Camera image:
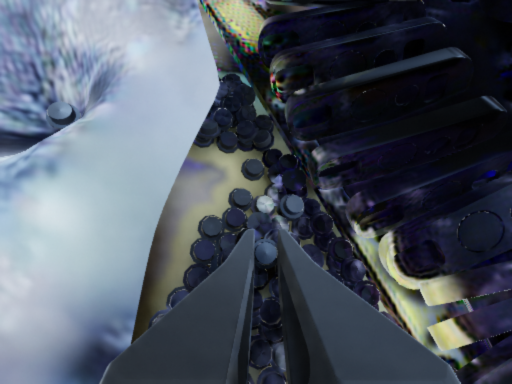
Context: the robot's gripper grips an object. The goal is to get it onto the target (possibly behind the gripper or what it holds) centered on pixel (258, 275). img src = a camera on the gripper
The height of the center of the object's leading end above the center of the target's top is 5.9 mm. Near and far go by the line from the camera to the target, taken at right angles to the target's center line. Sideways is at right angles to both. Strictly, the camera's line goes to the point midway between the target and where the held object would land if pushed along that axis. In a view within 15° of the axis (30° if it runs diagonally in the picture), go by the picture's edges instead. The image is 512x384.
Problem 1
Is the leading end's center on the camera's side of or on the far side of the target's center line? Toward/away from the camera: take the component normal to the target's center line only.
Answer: far side
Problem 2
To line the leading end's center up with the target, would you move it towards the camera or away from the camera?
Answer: towards
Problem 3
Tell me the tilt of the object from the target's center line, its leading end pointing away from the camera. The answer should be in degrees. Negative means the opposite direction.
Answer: +14
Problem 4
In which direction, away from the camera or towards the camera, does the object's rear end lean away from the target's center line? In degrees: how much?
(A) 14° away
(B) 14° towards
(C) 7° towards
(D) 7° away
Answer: B
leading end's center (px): [265, 253]
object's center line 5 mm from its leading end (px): [265, 252]
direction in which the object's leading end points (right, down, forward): [0.00, 0.28, 0.96]
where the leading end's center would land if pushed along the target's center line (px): [262, 255]
